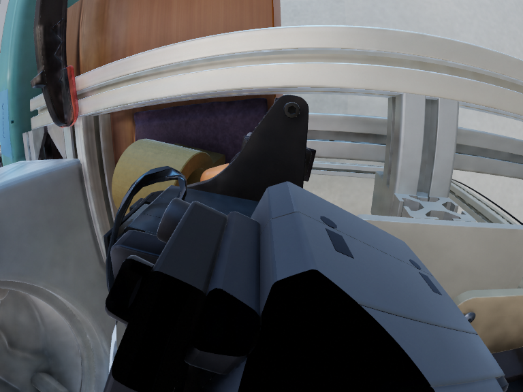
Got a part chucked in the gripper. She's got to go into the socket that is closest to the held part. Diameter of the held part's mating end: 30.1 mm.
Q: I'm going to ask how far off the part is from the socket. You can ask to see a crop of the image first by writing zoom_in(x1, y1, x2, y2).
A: zoom_in(130, 70, 300, 240)
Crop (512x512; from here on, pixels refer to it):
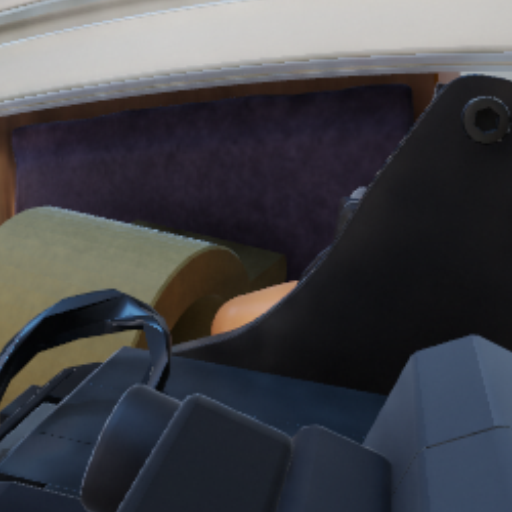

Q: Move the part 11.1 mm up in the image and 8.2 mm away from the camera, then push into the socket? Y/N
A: No. That move goes the wrong way. Swing the part's back end 6° down in the image and 5° towards the camera, pivoting on its leading end. Shift the part 11.1 mm down in the image and 8.2 mm away from the camera. Then slide it straight in.
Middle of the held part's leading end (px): (213, 326)
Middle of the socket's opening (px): (194, 378)
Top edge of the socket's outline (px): (218, 295)
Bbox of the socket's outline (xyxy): [147, 294, 233, 460]
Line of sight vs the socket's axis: 65°
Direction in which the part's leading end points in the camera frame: [-0.98, -0.17, 0.09]
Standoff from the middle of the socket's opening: 4.8 mm
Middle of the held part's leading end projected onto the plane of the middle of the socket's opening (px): (193, 320)
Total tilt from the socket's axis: 8°
